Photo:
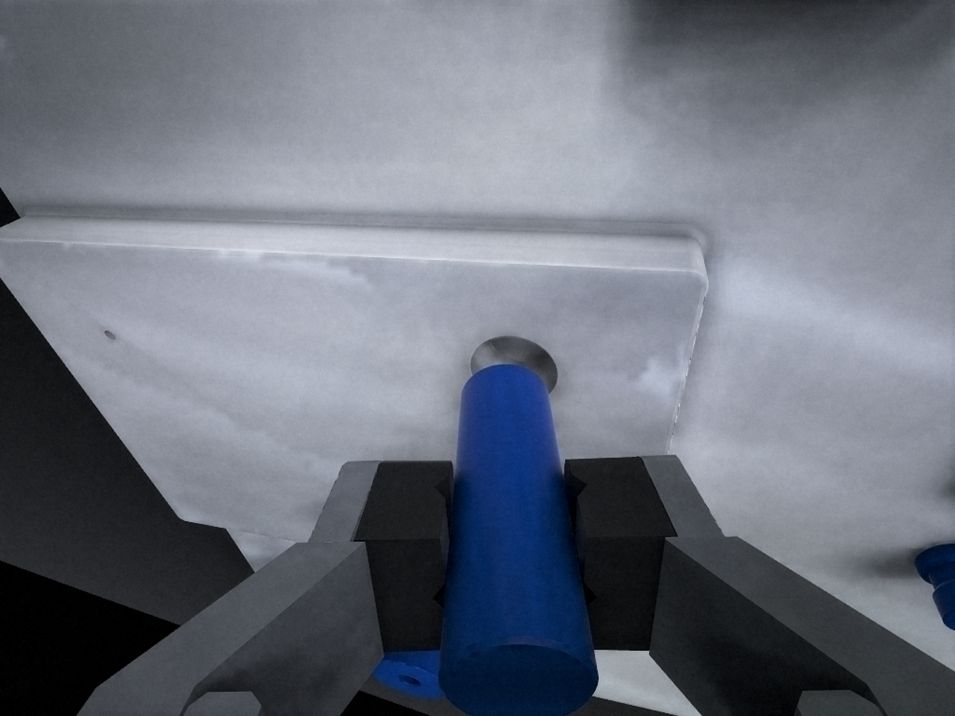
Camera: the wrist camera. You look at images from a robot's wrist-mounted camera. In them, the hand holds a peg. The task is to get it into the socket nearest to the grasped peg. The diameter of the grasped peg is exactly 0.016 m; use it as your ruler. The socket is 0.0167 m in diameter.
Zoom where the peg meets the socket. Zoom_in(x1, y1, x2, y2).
zoom_in(130, 176, 670, 716)
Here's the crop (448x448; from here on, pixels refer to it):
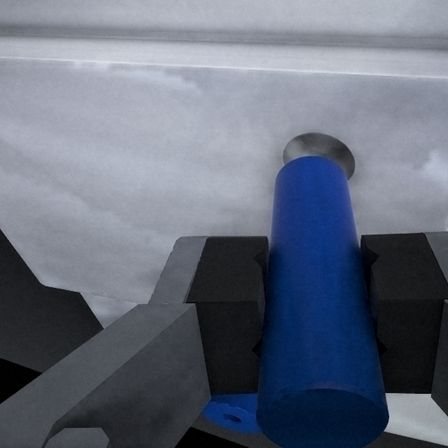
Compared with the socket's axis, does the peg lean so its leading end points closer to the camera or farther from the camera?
farther
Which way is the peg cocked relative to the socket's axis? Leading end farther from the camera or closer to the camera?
farther
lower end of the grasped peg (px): (311, 185)
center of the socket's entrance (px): (318, 162)
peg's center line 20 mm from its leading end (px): (314, 251)
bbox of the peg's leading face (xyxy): [274, 154, 347, 214]
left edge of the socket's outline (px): (283, 153)
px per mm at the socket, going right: 4.3
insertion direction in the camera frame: [0.23, -0.62, 0.75]
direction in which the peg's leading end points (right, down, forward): [0.02, -0.51, 0.86]
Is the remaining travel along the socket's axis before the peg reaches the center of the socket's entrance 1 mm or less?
no
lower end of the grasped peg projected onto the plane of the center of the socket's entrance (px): (317, 162)
